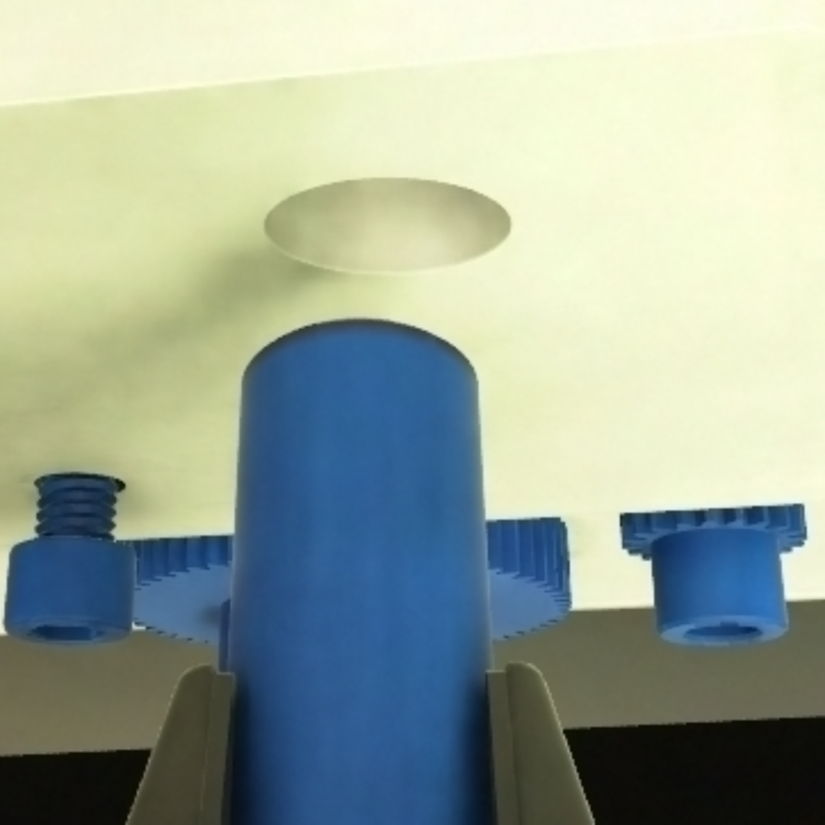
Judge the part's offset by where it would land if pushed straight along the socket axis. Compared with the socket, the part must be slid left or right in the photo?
Right
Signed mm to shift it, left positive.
-2 mm
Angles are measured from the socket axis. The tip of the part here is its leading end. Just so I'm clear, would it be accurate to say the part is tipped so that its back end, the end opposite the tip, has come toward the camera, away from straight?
Yes
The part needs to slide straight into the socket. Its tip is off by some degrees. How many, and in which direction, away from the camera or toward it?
16 degrees, away from the camera.
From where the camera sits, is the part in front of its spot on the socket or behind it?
in front
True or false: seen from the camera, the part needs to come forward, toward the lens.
False
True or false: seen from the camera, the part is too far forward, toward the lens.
True
